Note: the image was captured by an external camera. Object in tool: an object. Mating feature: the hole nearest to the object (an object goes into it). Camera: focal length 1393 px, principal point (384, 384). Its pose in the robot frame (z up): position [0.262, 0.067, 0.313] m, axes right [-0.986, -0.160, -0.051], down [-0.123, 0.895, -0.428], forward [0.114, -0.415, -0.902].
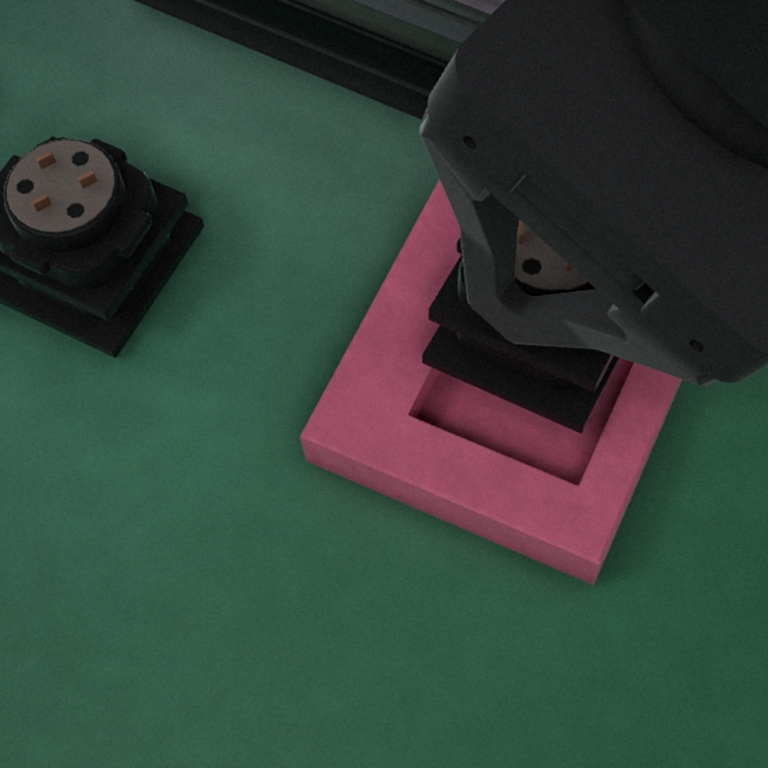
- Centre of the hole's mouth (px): (530, 368)
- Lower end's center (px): (540, 326)
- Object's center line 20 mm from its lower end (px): (547, 279)
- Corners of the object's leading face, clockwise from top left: (502, 227), (656, 290), (581, 435), (420, 363)
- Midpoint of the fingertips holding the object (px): (539, 268)
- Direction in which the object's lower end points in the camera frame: [0.02, 0.49, 0.87]
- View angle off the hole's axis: 26 degrees
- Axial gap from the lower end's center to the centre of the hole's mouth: 3 mm
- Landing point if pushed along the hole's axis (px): (539, 331)
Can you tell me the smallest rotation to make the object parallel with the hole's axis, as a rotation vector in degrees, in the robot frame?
[-4, 1, 0]
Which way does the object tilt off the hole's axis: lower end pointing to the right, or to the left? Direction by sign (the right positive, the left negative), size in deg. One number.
-1
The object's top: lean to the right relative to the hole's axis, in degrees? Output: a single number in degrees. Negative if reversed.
1
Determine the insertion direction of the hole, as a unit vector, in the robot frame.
[0.00, 0.00, -1.00]
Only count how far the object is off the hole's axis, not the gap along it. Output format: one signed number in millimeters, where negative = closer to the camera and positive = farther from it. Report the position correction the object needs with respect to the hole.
-10
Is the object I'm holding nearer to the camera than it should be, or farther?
It's farther than it should be.
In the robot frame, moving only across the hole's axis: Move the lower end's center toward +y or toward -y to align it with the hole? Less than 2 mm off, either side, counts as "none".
+y
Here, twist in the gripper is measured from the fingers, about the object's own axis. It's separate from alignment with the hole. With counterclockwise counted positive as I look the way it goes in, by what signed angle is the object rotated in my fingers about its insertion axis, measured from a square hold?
9°
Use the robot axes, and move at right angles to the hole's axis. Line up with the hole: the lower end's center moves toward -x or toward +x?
+x
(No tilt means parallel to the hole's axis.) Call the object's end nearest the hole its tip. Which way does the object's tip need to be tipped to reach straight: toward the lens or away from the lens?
Away from the lens, by 4°.
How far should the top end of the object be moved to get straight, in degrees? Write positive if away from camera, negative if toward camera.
-4°
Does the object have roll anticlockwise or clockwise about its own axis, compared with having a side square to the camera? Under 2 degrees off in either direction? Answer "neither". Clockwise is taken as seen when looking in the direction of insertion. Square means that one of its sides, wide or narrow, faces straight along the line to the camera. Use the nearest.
Clockwise
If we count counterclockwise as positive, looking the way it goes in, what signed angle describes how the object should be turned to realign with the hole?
2°
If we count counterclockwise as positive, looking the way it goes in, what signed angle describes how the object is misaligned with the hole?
-2°
